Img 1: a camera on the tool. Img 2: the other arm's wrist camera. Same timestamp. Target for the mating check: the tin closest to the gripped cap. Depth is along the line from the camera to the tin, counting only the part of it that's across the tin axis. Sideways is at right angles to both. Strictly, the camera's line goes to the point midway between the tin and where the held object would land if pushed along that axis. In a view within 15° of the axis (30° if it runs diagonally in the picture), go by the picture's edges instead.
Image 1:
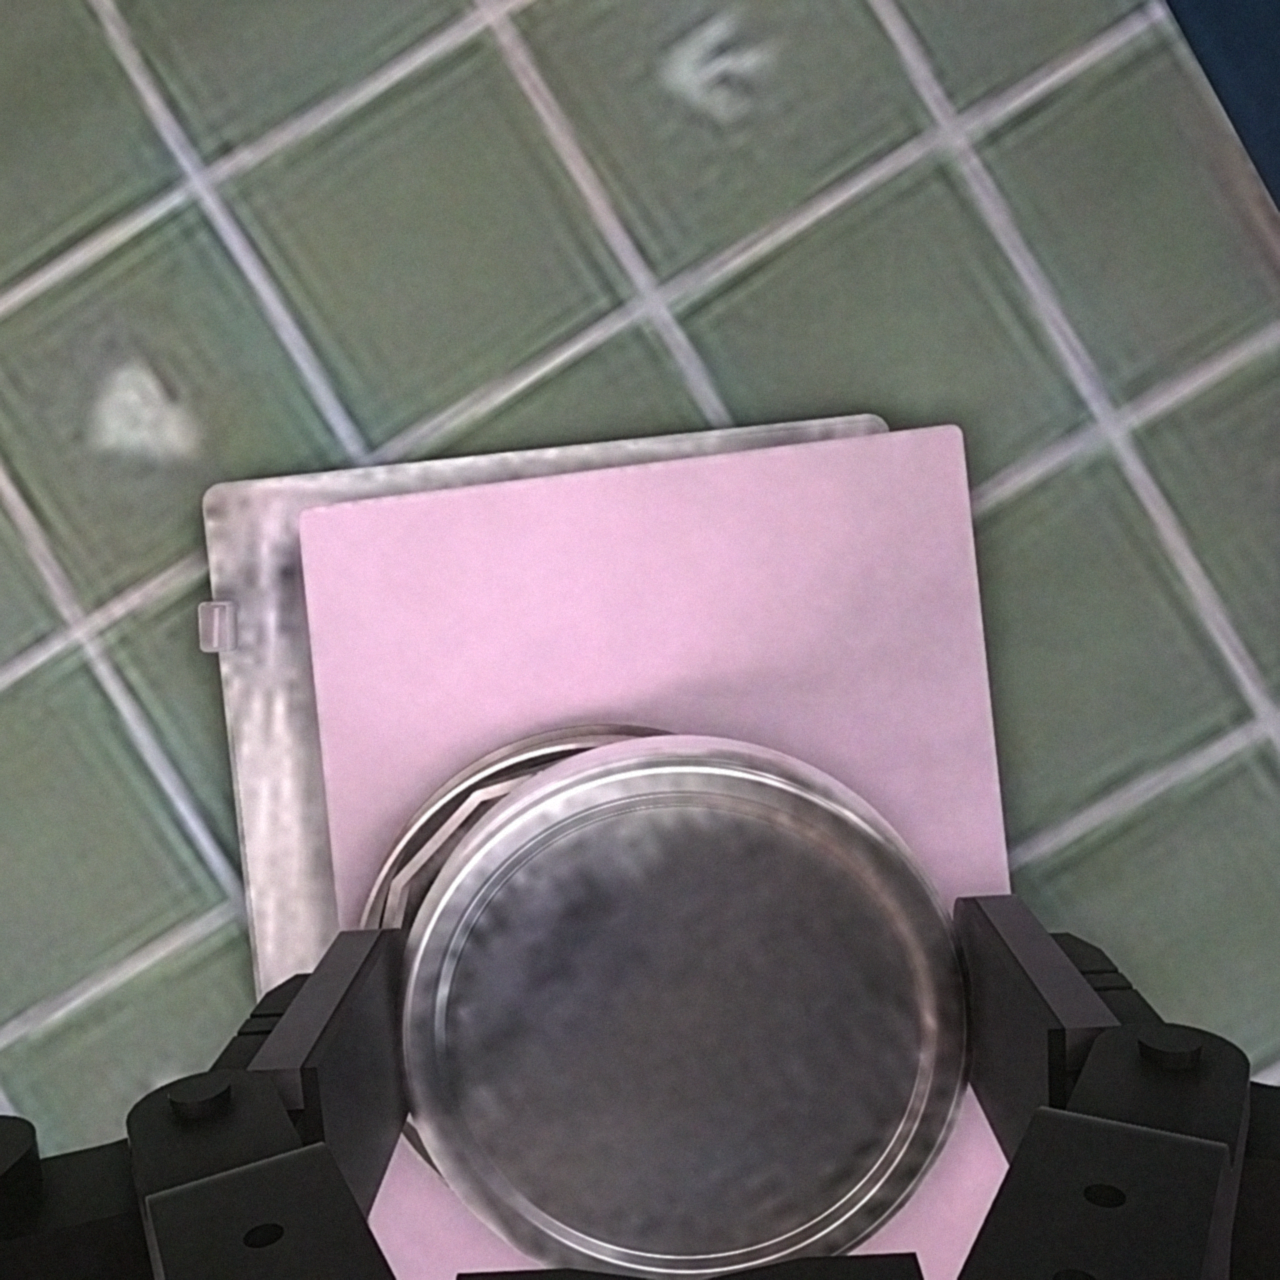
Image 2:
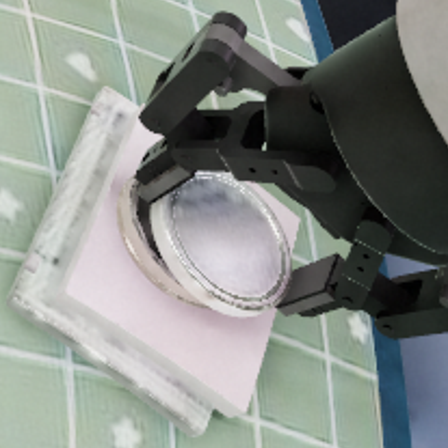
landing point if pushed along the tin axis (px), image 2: (212, 246)
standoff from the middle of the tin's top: 0.004 m
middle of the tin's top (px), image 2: (194, 231)

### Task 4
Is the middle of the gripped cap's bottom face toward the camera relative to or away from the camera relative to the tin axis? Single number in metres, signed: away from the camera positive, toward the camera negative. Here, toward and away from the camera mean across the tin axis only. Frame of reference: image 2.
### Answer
+0.004

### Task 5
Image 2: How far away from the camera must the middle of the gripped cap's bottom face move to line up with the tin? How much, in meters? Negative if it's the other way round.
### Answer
-0.004
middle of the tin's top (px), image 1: (604, 995)
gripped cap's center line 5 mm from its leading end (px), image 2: (224, 239)
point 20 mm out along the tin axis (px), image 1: (592, 1058)
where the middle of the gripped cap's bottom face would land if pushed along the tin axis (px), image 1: (682, 993)

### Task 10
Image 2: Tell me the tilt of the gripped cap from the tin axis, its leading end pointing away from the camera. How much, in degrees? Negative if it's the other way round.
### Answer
+4
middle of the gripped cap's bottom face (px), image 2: (218, 242)
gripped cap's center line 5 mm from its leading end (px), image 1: (682, 1023)
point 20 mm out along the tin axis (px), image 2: (220, 214)
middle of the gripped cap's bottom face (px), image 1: (682, 1005)

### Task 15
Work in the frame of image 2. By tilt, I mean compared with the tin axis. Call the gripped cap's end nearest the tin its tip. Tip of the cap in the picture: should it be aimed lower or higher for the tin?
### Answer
lower

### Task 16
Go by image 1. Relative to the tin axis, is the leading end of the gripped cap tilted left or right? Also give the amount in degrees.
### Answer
1 degree left

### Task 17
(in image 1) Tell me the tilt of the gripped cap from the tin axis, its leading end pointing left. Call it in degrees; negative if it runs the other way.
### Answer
+1

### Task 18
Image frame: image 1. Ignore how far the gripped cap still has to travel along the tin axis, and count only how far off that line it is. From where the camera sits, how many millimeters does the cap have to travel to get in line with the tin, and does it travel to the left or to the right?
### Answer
10 mm, to the left

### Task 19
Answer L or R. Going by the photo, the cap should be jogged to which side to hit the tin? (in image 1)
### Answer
L
